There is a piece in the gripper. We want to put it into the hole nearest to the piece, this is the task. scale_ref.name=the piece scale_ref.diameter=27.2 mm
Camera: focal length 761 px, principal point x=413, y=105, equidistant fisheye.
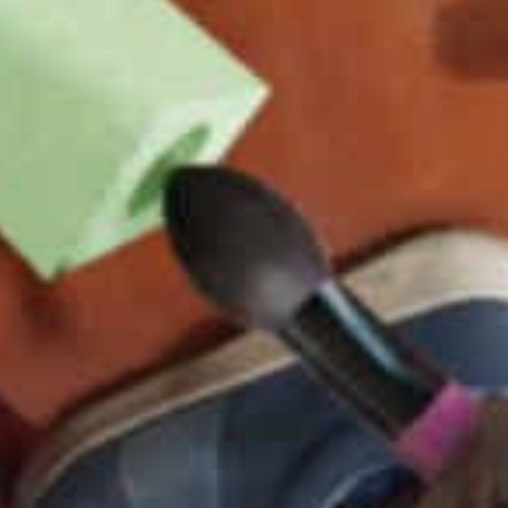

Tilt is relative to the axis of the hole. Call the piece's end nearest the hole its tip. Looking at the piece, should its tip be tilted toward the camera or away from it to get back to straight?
toward
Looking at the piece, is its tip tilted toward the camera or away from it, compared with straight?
away
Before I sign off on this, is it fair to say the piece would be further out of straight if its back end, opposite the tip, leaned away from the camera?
No
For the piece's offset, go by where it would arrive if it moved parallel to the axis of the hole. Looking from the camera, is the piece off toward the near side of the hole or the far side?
Near side
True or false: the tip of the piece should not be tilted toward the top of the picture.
True
